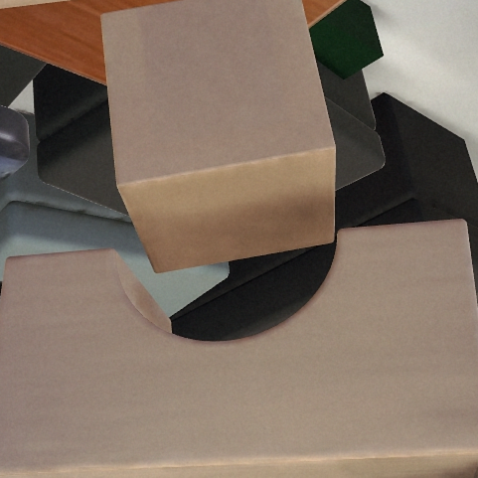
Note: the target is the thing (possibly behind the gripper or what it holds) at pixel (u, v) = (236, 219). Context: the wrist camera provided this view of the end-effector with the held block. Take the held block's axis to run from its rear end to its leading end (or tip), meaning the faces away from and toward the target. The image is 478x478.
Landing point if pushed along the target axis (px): (239, 229)
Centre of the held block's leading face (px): (247, 278)
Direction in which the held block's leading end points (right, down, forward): [-0.01, -0.89, 0.46]
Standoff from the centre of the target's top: 0.008 m
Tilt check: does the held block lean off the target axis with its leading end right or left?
Right
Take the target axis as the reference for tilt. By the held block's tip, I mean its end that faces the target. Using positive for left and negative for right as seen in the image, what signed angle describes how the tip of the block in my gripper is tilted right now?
-9°
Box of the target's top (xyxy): [113, 147, 338, 277]
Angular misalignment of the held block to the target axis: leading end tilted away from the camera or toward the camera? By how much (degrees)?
Toward, 1°
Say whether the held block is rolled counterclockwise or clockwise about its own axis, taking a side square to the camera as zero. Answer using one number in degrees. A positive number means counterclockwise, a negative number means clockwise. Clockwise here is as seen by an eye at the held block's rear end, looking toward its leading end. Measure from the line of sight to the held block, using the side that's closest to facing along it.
11
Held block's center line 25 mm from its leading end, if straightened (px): (276, 454)
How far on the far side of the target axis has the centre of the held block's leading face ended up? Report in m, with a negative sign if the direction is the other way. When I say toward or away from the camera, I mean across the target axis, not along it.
0.003
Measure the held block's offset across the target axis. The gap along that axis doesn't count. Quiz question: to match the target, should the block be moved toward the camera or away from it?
Toward it
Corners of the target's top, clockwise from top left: (113, 186), (338, 147), (337, 245), (153, 277)
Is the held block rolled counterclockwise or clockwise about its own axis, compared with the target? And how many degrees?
Counterclockwise, 7°
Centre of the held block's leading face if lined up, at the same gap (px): (245, 268)
